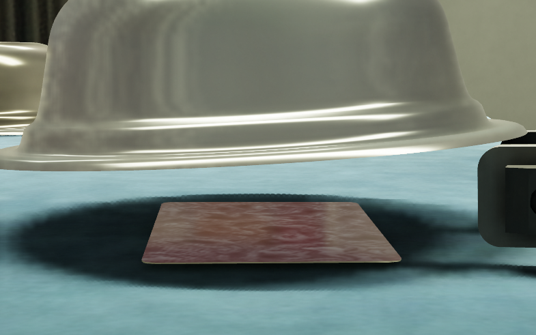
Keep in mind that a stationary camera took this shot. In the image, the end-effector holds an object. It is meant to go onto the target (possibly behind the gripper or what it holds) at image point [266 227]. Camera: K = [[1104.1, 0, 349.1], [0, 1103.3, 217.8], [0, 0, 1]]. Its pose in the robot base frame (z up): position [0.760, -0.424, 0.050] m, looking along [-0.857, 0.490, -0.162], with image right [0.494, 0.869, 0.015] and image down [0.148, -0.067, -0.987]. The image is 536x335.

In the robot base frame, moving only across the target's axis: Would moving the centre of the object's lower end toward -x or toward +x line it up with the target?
+x
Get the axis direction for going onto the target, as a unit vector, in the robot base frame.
[0.00, 0.00, -1.00]
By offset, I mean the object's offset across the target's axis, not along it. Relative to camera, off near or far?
Far
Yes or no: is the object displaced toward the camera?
No
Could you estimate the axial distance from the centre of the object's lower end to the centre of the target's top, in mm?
21 mm
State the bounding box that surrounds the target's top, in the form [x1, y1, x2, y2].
[138, 201, 405, 262]
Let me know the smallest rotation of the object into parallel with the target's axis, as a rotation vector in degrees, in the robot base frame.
[-3, 3, 0]
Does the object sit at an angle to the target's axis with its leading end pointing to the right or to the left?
right
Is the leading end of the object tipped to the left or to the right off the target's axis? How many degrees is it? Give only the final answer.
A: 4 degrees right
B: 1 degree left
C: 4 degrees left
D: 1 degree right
A
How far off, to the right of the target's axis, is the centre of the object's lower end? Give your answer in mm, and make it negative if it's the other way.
-2
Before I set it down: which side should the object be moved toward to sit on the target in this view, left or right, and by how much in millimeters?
Right, 2 millimeters
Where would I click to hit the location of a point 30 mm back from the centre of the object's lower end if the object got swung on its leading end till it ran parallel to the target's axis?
(258, 24)
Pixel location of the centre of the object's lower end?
(258, 143)
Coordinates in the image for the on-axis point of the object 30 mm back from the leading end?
(250, 25)
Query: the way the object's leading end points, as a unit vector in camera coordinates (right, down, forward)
[0.05, 0.99, 0.13]
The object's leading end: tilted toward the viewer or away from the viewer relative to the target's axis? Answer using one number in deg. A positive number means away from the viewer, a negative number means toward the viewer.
-2
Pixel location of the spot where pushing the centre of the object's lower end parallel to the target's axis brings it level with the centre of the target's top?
(258, 222)
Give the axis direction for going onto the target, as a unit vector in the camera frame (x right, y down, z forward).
[-0.02, 0.99, 0.16]
